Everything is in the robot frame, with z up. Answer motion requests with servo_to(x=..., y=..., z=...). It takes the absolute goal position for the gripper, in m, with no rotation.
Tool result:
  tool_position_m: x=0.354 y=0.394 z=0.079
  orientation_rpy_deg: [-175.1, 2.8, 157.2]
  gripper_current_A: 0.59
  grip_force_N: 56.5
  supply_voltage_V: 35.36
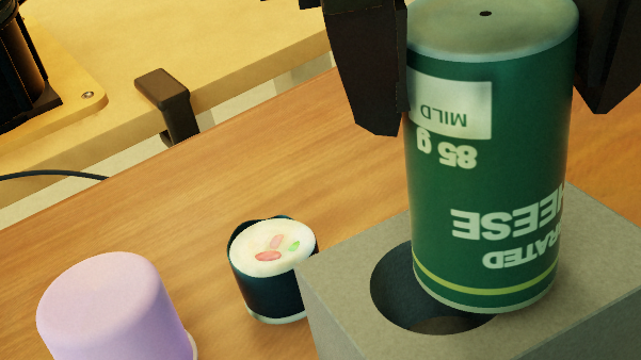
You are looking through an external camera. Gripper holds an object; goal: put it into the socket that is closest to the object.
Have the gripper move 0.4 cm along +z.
servo_to(x=0.354, y=0.394, z=0.083)
